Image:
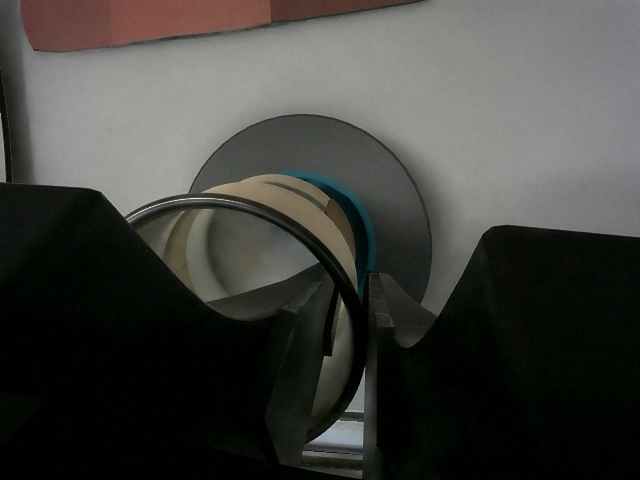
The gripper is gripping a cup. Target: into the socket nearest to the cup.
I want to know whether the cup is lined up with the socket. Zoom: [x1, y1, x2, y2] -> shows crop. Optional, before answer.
[170, 100, 440, 370]
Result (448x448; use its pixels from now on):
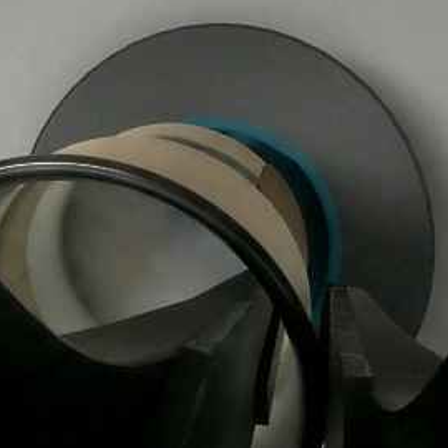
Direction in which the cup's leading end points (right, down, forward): [0.11, -0.29, 0.95]
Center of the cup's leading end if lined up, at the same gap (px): (191, 250)

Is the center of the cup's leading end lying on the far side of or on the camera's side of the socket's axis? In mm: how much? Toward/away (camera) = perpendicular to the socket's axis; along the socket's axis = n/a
3.2 mm to the far side
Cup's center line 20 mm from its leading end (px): (162, 270)
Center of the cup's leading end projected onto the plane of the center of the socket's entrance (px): (195, 241)

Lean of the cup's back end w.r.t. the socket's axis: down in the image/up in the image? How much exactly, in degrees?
15 deg down

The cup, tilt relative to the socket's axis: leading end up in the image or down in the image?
Up
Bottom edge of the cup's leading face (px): (211, 350)
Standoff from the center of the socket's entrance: 13.0 mm

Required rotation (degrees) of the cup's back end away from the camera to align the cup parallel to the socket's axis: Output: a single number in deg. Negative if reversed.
+5

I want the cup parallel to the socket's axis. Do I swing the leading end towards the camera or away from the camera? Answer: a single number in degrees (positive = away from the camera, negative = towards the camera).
-5
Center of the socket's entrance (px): (206, 246)
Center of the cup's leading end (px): (179, 245)

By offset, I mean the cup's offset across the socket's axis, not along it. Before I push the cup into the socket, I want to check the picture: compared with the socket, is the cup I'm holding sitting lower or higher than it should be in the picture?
higher

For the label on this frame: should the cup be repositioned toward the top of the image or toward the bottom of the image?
Bottom
